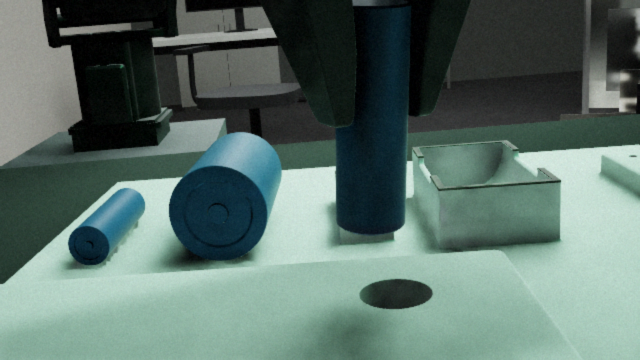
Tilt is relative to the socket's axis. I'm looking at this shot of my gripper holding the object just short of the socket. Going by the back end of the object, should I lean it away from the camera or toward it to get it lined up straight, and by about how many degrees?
Away from the camera, 5°
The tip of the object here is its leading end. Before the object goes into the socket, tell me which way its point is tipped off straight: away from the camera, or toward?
Away
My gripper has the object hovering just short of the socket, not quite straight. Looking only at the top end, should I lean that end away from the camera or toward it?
Away from the camera.
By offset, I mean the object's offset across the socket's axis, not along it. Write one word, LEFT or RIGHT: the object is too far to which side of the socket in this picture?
LEFT
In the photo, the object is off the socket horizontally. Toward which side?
The left side
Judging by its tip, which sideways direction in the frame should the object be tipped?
Right
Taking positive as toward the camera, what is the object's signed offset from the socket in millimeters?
-1.2 mm
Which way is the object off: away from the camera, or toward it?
away
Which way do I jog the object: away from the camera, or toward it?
toward
